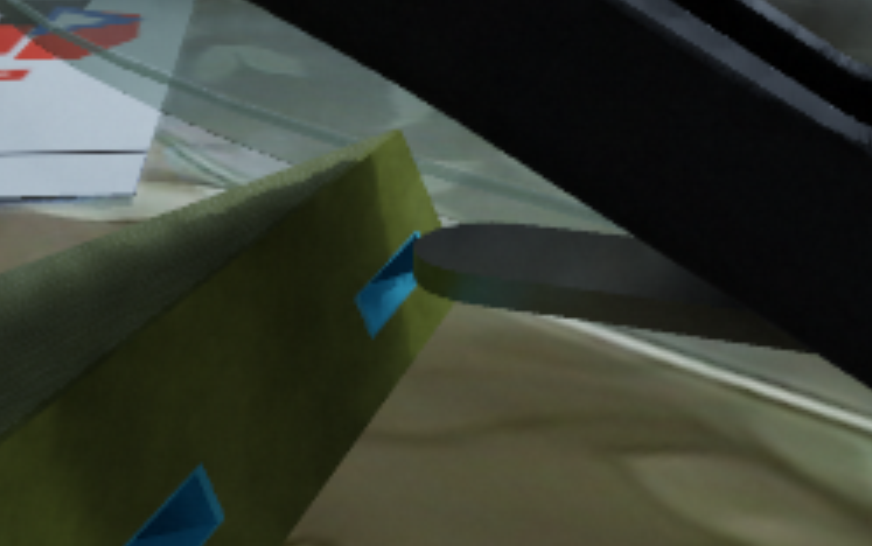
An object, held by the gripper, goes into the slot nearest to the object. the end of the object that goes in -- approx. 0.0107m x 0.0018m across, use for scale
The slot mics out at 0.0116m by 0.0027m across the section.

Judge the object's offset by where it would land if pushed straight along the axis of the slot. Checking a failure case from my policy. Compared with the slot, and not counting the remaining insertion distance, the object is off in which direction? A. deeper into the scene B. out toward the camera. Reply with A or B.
B
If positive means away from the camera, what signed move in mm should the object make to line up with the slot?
+6.8 mm
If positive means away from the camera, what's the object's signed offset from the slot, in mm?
-6.8 mm
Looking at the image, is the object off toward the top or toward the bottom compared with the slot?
It's off toward the top of the image.
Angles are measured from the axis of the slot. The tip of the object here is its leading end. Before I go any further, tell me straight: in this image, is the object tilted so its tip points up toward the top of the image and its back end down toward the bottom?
Yes
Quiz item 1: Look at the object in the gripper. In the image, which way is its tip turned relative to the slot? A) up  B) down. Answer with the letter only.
A
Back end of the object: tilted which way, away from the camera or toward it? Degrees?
Away from the camera, 5°
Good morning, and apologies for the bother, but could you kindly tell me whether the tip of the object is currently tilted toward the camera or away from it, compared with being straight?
Toward
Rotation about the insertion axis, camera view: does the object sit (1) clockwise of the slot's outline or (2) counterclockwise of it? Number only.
1
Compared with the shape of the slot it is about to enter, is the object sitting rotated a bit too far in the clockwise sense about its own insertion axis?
Yes
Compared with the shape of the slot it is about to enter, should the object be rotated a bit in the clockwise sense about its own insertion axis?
No
